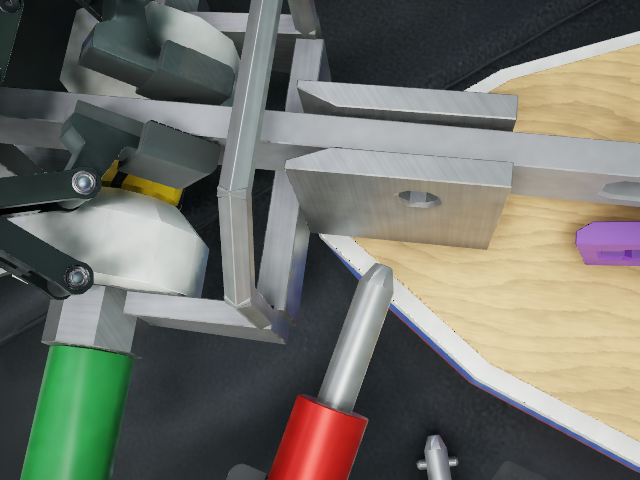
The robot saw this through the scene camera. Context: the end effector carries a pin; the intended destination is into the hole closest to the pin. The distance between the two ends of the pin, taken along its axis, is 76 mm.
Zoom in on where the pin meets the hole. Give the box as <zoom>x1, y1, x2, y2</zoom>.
<zoom>210, 90, 530, 410</zoom>
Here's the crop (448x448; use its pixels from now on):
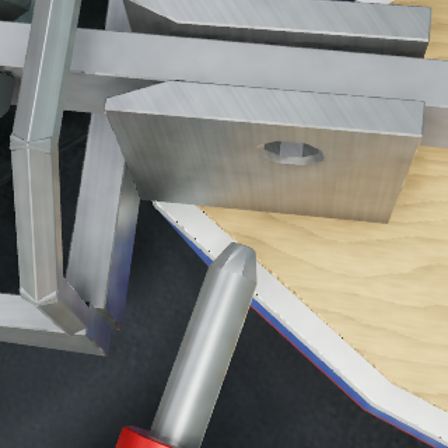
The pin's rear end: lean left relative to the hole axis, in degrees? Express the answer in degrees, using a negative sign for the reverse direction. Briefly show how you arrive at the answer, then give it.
Leading end at [243, 245]
30 mm back along its center line: [180, 423]
If it were straight, that would be at [221, 433]
The difference has a component of 42.7 px left
At about 6.41 px/mm, that's 42.7 / 6.41 = 6.7 mm
Its rear end leans asin(6.7 / 30) = 13° that way, so its leading end points right
Answer: +13
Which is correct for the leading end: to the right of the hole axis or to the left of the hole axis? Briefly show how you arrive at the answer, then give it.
Leading end at [243, 245], hole at [291, 152]
Gap along the axis ≈ 17.4 mm
Pushed straight in, it lands at [255, 144]
Its miss has a component of 35.9 px left
Scale that way ≈ 6.04 px/mm
Offset = 35.9 / 6.04 = 5.9 mm
Answer: Left
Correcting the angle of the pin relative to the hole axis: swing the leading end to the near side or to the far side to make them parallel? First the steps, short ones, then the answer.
If it were straight, the pin would be seen about 76° from end-on
It's seen about 83° from end-on
Its rear end leans 83 - 76 = 7° to the far side, so its leading end points to the near side
Answer: Far side
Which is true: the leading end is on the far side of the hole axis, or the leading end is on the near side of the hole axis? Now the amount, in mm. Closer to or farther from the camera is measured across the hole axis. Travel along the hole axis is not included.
Near side, 2.4 mm
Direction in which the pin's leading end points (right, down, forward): [0.34, -0.93, 0.12]
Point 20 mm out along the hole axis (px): [278, 269]
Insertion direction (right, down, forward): [0.14, -0.96, 0.26]
